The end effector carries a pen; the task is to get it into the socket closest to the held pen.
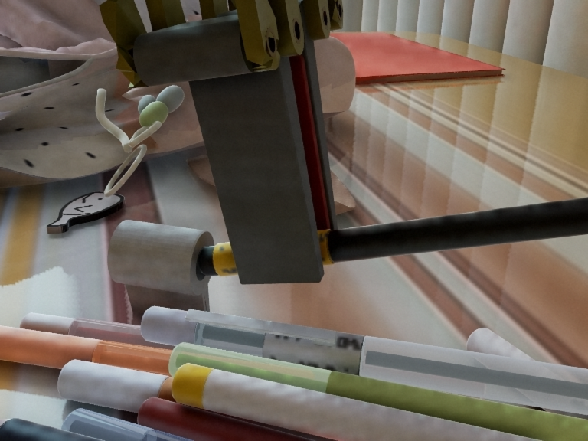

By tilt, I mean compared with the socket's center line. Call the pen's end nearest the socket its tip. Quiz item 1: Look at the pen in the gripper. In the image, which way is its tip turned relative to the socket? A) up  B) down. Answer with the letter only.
B
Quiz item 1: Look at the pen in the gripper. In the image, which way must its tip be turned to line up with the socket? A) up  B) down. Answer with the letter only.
A
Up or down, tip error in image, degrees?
Down 14°
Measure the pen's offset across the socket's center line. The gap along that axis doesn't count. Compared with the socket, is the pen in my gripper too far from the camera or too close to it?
It's too close to the camera.
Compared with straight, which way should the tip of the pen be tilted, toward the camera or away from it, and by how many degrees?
Toward the camera, 8°
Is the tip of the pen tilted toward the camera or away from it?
away
